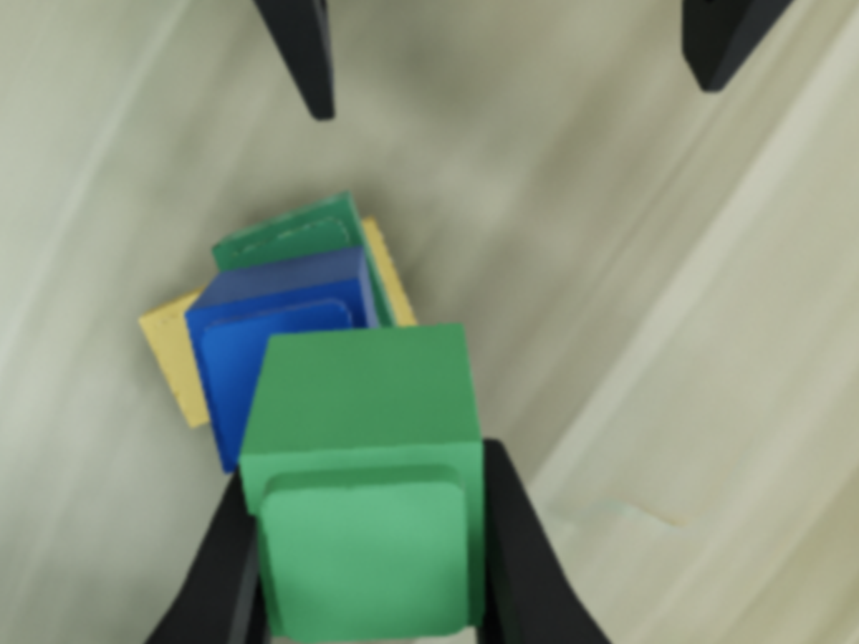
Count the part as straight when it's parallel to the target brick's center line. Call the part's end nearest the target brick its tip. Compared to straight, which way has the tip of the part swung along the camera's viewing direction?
Toward the camera

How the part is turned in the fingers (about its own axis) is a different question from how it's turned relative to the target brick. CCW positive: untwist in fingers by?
-4.4°

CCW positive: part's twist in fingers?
+4.4°

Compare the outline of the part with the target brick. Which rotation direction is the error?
Clockwise

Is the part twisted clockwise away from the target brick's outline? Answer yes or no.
Yes

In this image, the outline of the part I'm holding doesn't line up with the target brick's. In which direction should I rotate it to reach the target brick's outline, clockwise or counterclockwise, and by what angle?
Counterclockwise, 6.2°.

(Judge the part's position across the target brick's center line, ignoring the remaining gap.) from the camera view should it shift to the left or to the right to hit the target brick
to the left

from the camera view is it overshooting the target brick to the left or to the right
to the right

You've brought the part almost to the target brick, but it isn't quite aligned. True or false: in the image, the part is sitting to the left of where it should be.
False
